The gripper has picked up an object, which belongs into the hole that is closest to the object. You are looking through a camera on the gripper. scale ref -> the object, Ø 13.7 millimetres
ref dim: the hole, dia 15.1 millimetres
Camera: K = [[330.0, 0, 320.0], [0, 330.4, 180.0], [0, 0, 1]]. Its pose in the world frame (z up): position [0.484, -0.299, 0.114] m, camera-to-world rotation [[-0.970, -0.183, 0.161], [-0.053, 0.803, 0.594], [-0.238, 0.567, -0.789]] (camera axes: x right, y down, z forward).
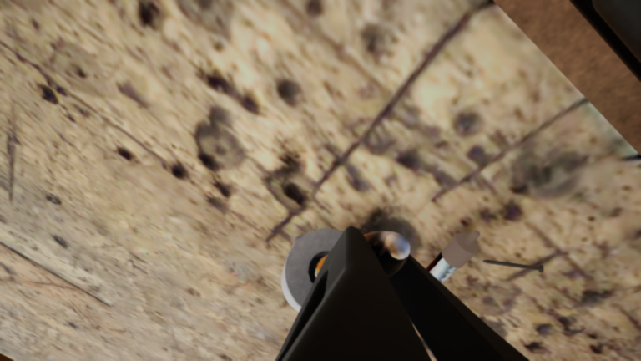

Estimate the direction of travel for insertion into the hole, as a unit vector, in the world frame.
[0.22, 0.85, -0.48]
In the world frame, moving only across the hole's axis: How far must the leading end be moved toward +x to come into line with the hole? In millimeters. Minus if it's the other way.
1
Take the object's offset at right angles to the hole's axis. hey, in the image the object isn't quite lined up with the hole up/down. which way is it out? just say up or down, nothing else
down
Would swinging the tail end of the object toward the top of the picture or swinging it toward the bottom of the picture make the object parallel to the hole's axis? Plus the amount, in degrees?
Down, 1 degree
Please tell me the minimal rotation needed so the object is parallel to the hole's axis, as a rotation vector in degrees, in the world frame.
[-3, 5, 7]
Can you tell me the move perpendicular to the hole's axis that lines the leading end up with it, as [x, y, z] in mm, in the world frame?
[1.0, -0.9, -1.1]
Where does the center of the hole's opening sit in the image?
(328, 270)
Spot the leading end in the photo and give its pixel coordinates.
(332, 273)
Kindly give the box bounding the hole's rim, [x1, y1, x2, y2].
[308, 250, 347, 291]
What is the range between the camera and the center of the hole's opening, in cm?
12.8 cm
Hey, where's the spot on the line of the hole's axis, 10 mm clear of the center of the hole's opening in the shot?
(333, 267)
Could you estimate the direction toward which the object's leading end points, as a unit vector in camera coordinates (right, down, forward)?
[-0.30, 0.37, 0.88]
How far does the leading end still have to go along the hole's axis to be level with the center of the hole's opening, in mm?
Unclear when looking along the axis: probably 0 to 11 mm. A look from the side would settle it.
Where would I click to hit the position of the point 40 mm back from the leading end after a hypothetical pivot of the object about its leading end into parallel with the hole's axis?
(362, 256)
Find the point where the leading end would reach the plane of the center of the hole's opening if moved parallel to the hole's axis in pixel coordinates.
(329, 275)
